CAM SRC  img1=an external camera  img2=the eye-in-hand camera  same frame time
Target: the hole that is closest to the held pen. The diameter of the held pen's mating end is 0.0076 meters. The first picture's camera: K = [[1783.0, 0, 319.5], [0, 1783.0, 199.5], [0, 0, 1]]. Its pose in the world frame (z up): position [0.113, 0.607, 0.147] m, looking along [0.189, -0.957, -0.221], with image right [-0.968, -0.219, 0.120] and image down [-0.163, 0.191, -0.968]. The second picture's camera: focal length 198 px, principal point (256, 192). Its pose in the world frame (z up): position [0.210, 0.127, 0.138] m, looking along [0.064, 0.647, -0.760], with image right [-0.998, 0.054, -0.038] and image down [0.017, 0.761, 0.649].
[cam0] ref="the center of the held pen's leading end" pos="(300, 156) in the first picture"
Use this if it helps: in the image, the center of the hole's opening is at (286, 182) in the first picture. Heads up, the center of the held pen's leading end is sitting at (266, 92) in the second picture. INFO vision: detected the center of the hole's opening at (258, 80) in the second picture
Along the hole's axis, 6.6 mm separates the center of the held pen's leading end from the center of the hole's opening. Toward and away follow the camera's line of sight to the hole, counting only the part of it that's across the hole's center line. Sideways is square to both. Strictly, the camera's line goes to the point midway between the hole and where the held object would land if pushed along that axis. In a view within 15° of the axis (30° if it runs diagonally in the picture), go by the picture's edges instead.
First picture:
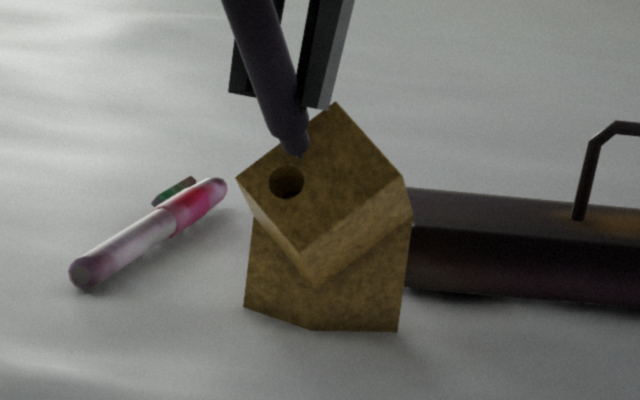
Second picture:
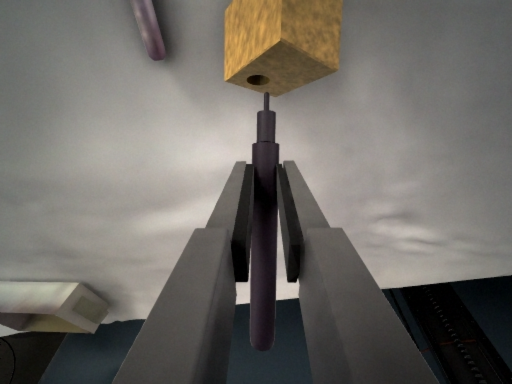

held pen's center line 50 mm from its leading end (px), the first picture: (269, 65)
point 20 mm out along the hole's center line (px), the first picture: (273, 151)
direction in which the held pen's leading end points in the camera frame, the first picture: [0.14, 0.42, 0.90]
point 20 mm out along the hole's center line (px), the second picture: (257, 129)
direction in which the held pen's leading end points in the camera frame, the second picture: [0.02, -1.00, -0.08]
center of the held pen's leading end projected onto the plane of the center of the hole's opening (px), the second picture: (267, 74)
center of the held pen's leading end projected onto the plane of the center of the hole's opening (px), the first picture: (304, 167)
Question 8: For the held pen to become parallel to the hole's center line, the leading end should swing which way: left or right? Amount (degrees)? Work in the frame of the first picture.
right, 1°
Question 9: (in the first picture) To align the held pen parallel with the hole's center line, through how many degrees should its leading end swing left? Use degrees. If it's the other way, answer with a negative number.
-1
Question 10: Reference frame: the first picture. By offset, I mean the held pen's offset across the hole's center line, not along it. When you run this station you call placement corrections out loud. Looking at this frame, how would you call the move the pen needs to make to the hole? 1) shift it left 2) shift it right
1
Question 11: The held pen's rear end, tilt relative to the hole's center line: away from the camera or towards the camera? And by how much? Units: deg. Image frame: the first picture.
away, 1°
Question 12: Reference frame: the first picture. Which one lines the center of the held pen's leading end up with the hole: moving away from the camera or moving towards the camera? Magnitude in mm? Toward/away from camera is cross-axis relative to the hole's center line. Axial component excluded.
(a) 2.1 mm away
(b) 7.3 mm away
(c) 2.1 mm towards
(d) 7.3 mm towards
c
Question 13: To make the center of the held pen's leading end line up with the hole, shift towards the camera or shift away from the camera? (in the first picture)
towards
